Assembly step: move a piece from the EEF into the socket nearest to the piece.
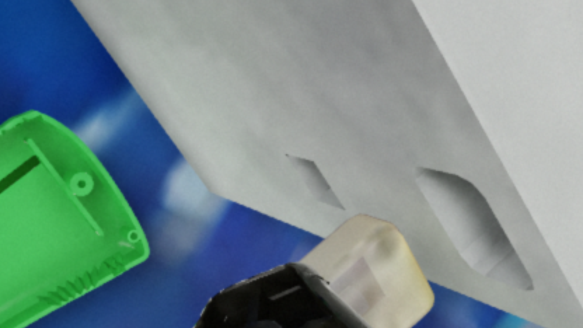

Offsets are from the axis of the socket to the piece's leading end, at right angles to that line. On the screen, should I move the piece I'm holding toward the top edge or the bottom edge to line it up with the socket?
bottom

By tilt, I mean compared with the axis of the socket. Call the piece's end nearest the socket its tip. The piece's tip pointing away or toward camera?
away

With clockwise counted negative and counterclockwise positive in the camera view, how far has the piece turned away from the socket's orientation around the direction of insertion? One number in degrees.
-3°

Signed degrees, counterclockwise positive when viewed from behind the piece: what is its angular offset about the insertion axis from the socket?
-3

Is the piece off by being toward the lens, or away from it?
Away from the lens, 5.8 mm.
